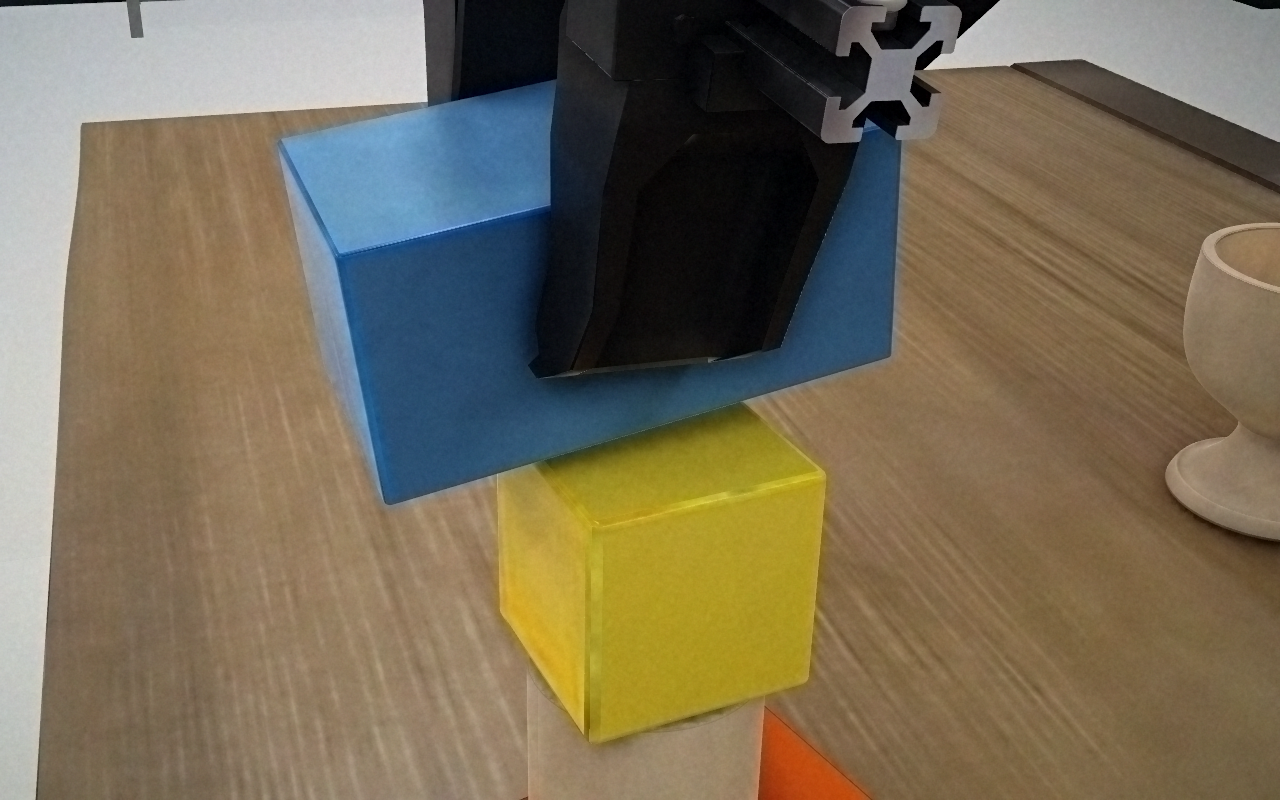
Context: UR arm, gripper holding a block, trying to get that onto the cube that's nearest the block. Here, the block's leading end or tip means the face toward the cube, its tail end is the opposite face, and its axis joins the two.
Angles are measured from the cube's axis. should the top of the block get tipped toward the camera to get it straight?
no
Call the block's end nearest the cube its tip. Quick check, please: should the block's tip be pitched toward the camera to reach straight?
Yes
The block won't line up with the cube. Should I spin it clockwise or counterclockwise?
Spin it 4° counterclockwise.
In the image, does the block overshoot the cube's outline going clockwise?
Yes.
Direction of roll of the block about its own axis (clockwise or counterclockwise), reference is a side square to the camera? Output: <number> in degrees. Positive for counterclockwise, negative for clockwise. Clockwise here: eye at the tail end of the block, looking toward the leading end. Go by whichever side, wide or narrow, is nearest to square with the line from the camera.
19
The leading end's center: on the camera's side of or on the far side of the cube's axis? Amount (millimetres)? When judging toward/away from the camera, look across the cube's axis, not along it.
far side, 8.2 mm
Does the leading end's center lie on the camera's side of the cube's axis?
no
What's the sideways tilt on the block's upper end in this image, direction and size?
Left, 5°
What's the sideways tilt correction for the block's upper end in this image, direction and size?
Right, 5°
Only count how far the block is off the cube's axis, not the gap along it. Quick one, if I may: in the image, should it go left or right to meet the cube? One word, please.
right
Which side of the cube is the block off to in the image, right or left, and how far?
Left, 6.3 mm
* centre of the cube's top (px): [657, 440]
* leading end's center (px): [604, 363]
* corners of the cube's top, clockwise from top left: [489, 410], [710, 367], [836, 472], [591, 529]
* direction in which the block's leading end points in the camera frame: [0.06, 0.82, 0.57]
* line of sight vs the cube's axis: 62°
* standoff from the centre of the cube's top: 5.8 mm
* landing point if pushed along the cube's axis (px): [604, 407]
